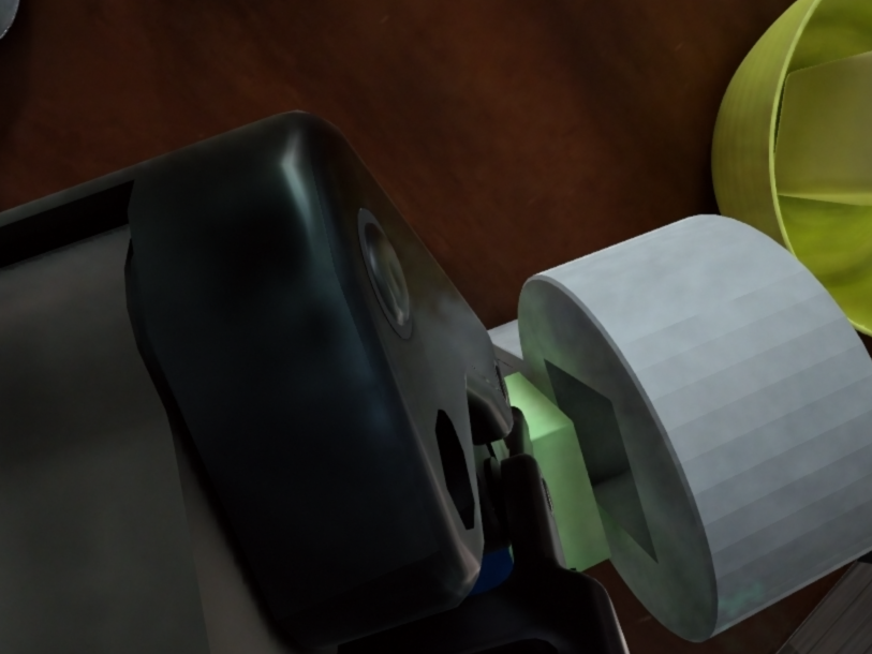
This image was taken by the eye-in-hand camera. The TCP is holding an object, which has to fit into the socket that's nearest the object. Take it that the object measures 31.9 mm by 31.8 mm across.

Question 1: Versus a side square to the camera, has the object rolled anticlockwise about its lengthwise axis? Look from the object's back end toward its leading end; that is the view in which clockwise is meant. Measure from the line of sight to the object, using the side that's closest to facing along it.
no

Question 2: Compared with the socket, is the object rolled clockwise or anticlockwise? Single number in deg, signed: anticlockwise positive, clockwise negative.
-4

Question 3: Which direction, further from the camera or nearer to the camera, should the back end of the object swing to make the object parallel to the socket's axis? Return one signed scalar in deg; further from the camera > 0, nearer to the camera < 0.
0

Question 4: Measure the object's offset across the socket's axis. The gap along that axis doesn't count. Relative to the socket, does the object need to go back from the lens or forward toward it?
Forward toward the lens, 15.8 mm.

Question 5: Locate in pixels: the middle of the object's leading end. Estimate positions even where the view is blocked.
(561, 457)

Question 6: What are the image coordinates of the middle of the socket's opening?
(595, 451)

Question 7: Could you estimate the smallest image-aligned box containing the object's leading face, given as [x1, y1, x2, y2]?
[518, 370, 612, 557]

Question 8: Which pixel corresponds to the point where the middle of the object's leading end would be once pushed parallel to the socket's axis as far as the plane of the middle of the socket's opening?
(574, 452)

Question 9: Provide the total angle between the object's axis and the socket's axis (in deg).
0°
